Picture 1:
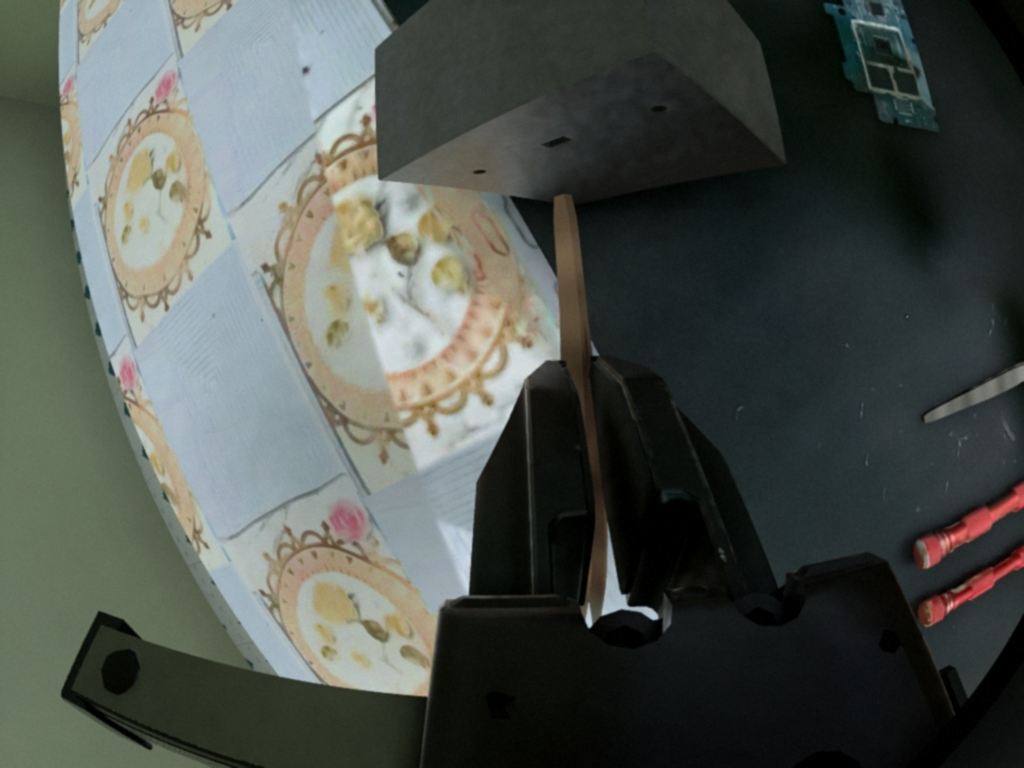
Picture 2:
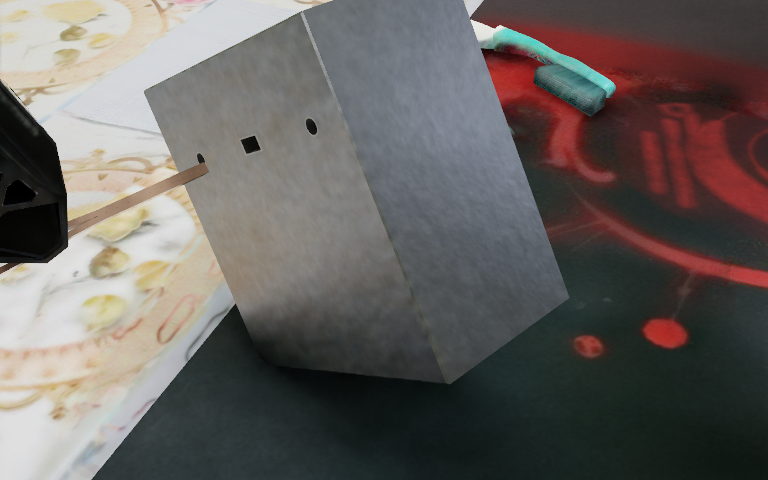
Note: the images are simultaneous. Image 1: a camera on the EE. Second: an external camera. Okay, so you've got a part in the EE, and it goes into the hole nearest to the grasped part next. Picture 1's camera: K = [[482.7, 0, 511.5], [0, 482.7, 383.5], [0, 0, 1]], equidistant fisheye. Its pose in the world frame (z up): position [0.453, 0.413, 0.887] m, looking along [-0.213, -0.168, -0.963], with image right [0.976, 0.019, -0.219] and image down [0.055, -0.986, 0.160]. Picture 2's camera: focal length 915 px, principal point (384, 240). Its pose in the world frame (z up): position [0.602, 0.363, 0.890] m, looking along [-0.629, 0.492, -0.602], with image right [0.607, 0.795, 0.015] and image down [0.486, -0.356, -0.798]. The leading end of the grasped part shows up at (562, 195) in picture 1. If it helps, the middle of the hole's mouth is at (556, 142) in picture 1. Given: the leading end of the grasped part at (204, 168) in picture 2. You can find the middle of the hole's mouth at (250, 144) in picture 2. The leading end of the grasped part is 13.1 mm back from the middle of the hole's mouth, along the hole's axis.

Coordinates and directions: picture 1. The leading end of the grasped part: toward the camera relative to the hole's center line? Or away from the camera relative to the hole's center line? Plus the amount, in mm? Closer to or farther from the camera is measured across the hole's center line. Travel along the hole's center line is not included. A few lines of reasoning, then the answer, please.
Picture 1: leading end at (562, 195), hole at (556, 142)
Picture 2: leading end at (204, 168), hole at (250, 144)
Let g be the gap along the axis, d the offset away from picture 1's camera, and s the offset to the right in picture 1
s ≈ 0.1 mm
In picture 1 it looks 12.6 mm out along the axis: 0.94 g + 0.34 d = 12.6
In picture 2 it looks 0.7 mm across the axis (down is positive): 0.75 d + 0.66 s = 0.7
Solving: g = 13.1 mm, d = 0.8 mm
Answer: Away, 0.8 mm
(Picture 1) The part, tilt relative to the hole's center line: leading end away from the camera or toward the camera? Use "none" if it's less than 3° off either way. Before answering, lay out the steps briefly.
If it were straight, the part would be seen about 77° from end-on
It's seen about 78° from end-on
Its rear end leans 78 - 77 = 1° away from the camera, so its leading end points toward the camera
Answer: none
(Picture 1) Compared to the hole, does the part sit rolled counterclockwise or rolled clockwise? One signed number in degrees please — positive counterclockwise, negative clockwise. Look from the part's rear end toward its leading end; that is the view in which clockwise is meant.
8
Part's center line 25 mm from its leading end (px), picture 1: (572, 303)
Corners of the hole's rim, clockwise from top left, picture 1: (539, 144), (563, 136), (573, 139), (549, 147)
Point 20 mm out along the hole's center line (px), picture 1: (565, 224)
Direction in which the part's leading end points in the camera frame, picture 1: [-0.09, -0.98, -0.17]
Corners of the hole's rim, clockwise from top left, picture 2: (240, 139), (254, 135), (260, 149), (246, 154)
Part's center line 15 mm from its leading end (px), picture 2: (146, 195)
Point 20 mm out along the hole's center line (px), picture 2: (177, 176)
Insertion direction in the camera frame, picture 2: [0.72, -0.41, 0.56]
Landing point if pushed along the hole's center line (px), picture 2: (250, 148)
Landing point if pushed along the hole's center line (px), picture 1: (556, 143)
